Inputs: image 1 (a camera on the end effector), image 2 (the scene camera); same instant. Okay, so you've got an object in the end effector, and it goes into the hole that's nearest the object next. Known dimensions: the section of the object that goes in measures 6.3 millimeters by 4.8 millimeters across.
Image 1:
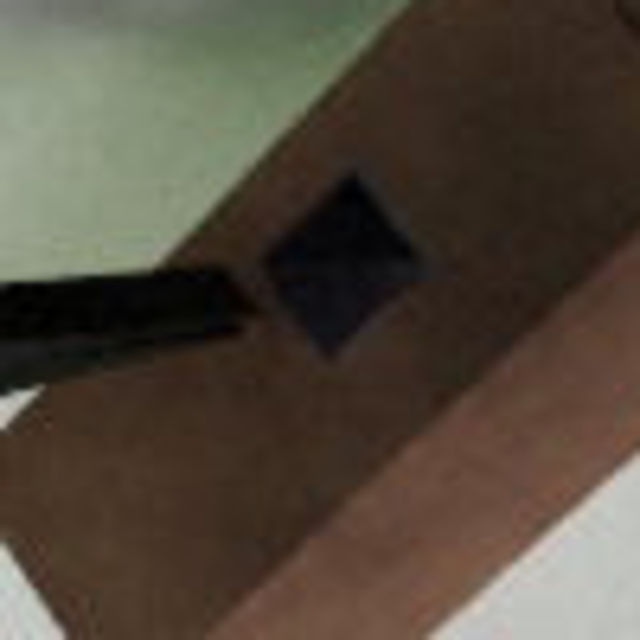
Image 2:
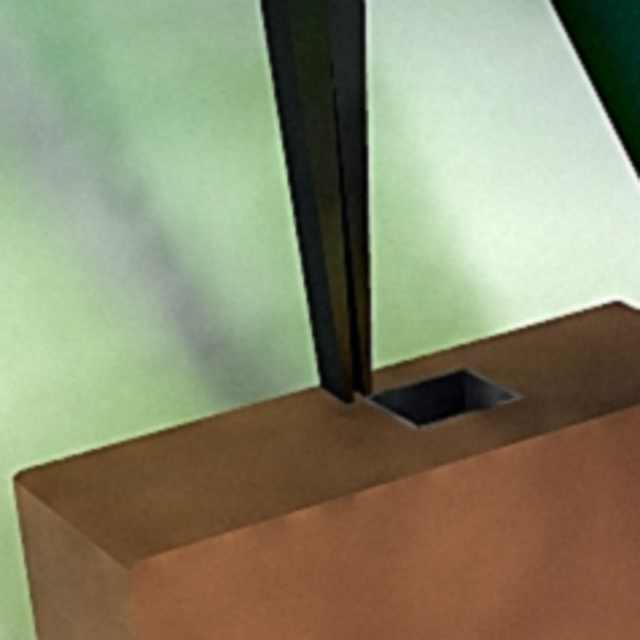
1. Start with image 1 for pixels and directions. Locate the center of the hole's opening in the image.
(340, 265)
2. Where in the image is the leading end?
(230, 300)
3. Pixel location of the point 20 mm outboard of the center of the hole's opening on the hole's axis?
(185, 272)
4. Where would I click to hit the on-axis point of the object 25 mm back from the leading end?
(33, 335)
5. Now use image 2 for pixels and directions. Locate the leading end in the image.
(346, 391)
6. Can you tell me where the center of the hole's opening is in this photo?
(441, 397)
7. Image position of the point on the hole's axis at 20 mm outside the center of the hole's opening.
(426, 190)
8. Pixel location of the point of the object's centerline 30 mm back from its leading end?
(319, 78)
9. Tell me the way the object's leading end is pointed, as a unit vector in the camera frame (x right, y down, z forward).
[0.06, 0.88, 0.47]
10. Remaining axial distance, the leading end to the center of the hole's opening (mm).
1.7 mm
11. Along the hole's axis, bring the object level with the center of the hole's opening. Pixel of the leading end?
(347, 408)
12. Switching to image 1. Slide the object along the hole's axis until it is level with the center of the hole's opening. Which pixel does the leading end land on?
(243, 299)
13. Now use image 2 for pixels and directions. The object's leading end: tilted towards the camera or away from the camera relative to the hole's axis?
Away
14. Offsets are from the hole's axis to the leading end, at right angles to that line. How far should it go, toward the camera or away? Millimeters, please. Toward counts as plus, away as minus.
-0.8 mm
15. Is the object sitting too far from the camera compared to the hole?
No
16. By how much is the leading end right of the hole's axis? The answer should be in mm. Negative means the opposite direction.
-8.7
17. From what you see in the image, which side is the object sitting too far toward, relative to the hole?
The left
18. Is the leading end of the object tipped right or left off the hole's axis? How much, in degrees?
0°
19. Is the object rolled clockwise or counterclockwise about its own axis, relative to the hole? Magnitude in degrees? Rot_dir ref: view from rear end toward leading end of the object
Counterclockwise, 1°
